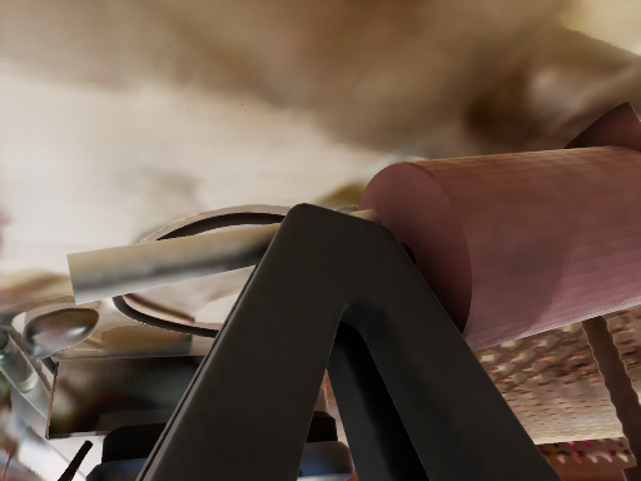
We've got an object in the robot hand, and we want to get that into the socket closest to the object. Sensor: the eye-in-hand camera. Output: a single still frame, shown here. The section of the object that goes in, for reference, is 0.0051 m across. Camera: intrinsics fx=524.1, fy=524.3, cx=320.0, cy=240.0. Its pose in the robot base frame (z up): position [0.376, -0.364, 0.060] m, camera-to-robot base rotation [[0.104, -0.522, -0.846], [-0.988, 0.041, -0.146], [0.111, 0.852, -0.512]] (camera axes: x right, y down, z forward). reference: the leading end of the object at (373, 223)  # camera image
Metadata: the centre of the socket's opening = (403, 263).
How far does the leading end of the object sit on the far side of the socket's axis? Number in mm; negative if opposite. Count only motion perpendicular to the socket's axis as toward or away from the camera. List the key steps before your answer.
Leading end at (373, 223), socket at (403, 263)
Gap along the axis ≈ 2.1 mm
Pushed straight in, it lands at (385, 222)
Its miss has a component of 10.8 px away from the camera
Scale that way ≈ 3.9 px/mm
Offset = 10.8 / 3.9 = 2.8 mm
=> +2.8
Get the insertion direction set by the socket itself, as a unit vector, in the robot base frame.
[-0.20, -0.95, -0.23]
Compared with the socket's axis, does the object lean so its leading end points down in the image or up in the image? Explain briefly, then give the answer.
Leading end at (373, 223)
30 mm back along its center line: (160, 263)
If it were straight, that would be at (158, 252)
The difference has a component of 10.5 px down in the image
At about 8.43 px/mm, that's 10.5 / 8.43 = 1.2 mm
Its rear end leans asin(1.2 / 30) = 2° that way, so its leading end points up in the image
=> Up
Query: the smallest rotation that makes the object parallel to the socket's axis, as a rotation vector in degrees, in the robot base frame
[-2, 1, -1]
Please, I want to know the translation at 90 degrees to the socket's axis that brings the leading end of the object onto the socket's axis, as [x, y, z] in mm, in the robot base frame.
[-0.6, -1.5, 6.5]
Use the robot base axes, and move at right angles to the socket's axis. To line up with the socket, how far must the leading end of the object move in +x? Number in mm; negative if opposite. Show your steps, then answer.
Move down in the image ≈ 6.1 mm, along [-0.48, -0.11, 0.87]
Move away from the camera ≈ -2.8 mm, along [-0.85, 0.29, -0.43]
x: 6.1 × -0.48 + -2.8 × -0.85 = -0.5 mm
=> -0.5
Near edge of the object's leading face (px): (381, 222)
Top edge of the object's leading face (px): (370, 209)
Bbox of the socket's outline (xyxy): [391, 242, 416, 284]
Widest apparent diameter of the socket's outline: 42 px
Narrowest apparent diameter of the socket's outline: 24 px
